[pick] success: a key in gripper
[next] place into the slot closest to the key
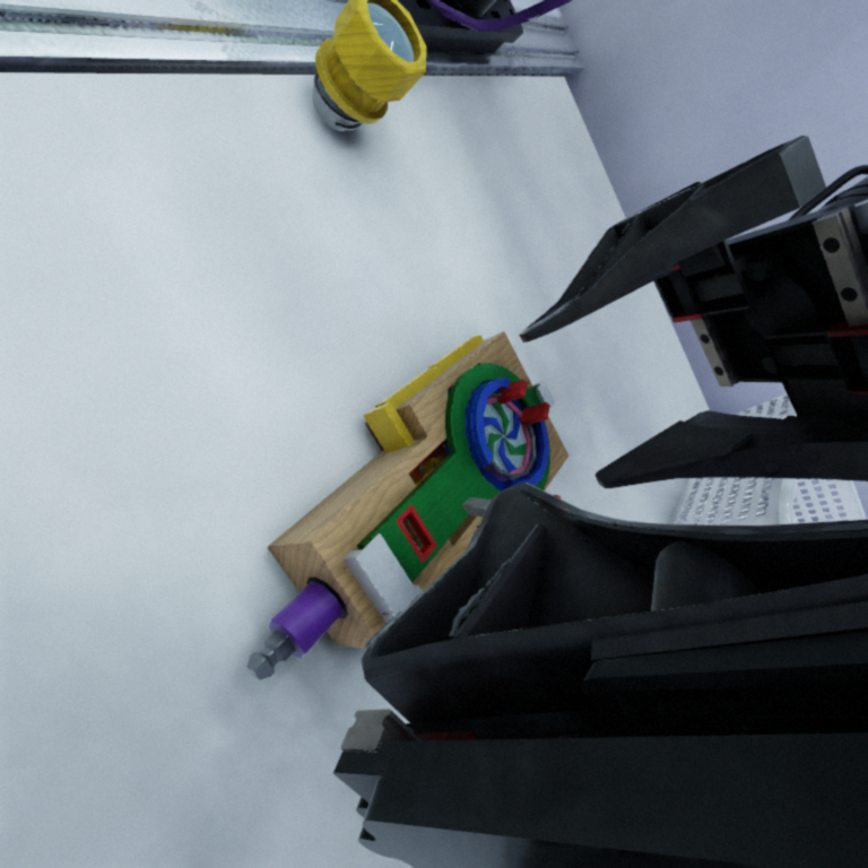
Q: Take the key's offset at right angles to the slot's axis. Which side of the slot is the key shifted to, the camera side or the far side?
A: The far side, 2.7 mm.
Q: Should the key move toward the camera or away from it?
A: toward
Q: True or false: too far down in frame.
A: False
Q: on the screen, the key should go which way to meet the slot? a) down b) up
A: a
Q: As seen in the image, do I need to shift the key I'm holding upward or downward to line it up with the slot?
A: downward
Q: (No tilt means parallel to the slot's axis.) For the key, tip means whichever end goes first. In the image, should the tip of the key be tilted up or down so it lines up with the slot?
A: down
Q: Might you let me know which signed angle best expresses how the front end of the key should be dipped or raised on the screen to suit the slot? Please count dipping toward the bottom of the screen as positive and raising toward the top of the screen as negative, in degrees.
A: +10°
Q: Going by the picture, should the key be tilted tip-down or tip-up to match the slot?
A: tip-down
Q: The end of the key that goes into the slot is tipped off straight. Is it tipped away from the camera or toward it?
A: away
